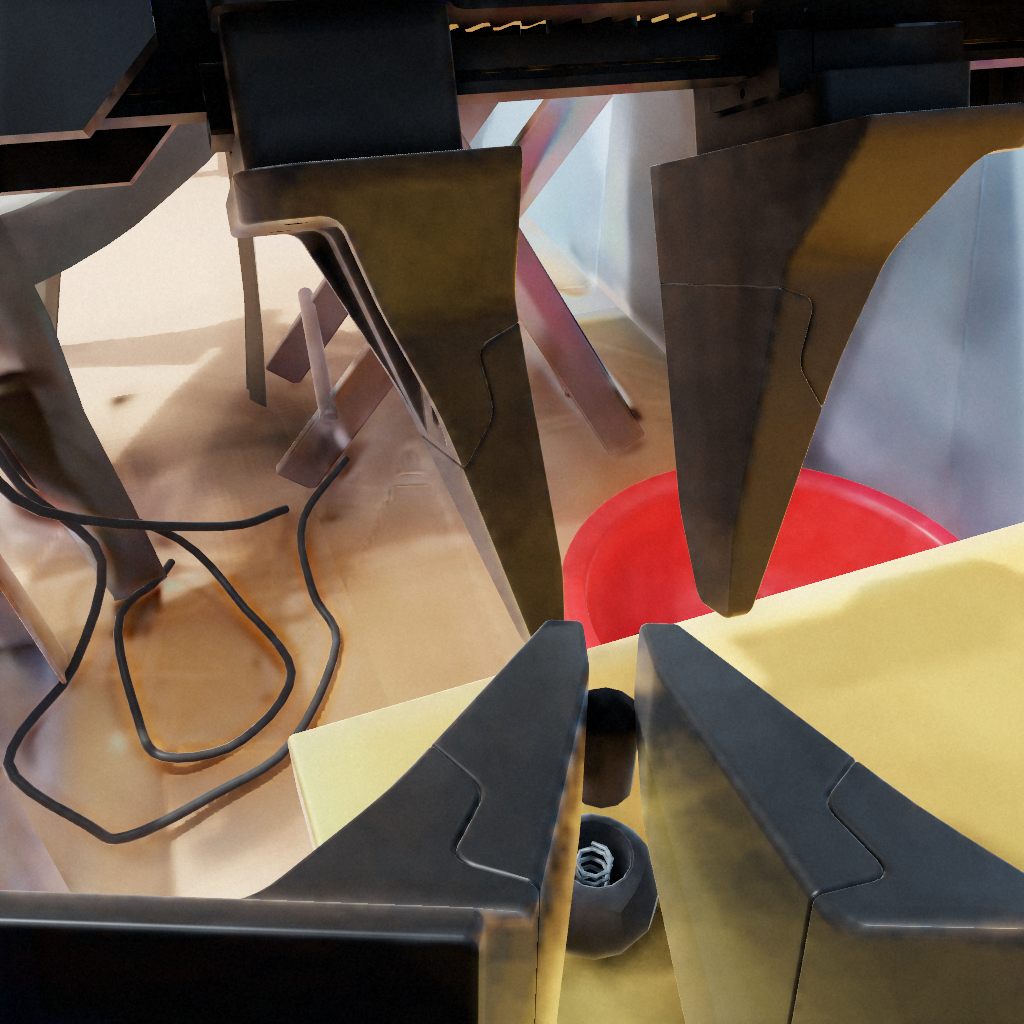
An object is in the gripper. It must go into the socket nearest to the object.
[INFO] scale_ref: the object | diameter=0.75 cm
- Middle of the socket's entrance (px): [595, 853]
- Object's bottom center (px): [599, 783]
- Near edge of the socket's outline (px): [591, 885]
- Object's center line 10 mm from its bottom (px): [605, 725]
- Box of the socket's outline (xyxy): [559, 821, 630, 886]
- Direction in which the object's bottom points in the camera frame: [-0.01, 0.82, 0.57]
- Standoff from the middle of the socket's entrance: 14 mm
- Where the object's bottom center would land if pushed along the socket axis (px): [592, 849]
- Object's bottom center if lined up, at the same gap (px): [602, 787]
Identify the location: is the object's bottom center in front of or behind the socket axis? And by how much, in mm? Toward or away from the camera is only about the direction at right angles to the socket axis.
0 mm
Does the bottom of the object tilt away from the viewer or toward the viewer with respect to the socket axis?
Toward
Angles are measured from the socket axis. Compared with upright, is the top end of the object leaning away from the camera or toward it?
away
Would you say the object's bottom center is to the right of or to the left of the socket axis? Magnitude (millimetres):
0 mm
